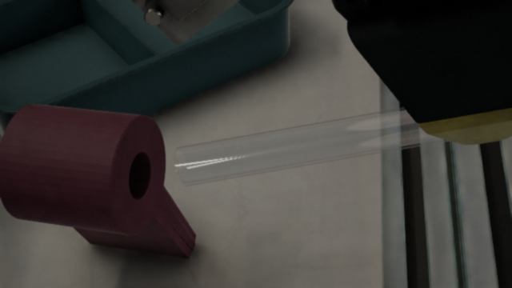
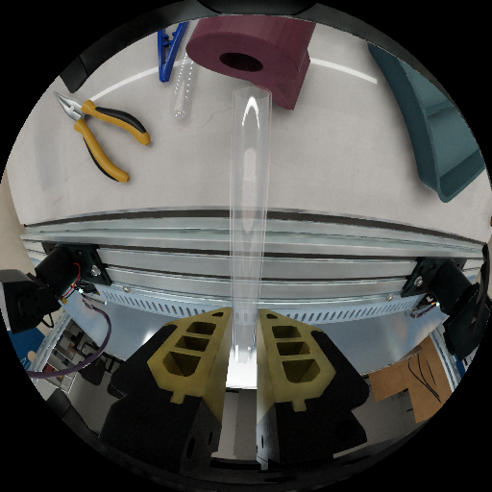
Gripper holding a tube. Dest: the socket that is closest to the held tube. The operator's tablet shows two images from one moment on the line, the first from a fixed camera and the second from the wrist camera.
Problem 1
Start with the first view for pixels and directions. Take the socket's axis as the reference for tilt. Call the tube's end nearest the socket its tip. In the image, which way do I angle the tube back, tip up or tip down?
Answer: Tip up

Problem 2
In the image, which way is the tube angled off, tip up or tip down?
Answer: Tip down

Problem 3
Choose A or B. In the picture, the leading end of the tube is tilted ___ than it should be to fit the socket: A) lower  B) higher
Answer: A

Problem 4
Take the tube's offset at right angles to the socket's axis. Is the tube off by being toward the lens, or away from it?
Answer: Away from the lens, 6.0 mm.

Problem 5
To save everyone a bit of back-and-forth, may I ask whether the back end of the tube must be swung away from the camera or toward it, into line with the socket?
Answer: Toward

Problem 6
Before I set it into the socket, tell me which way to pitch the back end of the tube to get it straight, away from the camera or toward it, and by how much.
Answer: Toward the camera by 6°

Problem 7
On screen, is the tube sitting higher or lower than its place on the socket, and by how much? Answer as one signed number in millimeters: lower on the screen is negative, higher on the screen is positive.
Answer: +4.6 mm

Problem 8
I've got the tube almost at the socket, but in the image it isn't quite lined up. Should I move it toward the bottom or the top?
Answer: bottom
